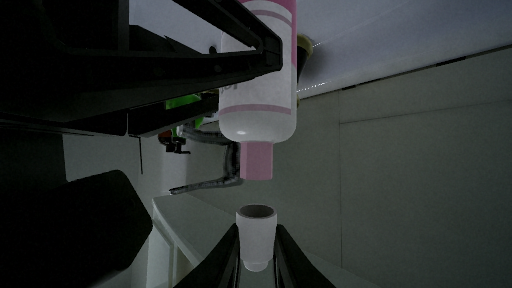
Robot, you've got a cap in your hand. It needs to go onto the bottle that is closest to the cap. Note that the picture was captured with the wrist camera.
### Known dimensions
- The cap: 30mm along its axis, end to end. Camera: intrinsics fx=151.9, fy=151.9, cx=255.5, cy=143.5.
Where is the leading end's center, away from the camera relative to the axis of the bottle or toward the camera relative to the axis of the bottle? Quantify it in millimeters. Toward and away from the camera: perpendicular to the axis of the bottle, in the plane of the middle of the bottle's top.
Can't tell exactly from this view: somewhere between 0.0 mm and 16.0 mm away. A closer look or another angle would help.
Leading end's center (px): [256, 210]
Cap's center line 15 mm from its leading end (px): [256, 236]
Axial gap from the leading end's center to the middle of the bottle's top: 19.6 mm
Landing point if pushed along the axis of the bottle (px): [257, 176]
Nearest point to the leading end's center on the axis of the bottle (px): [255, 213]
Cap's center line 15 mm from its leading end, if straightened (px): [256, 236]
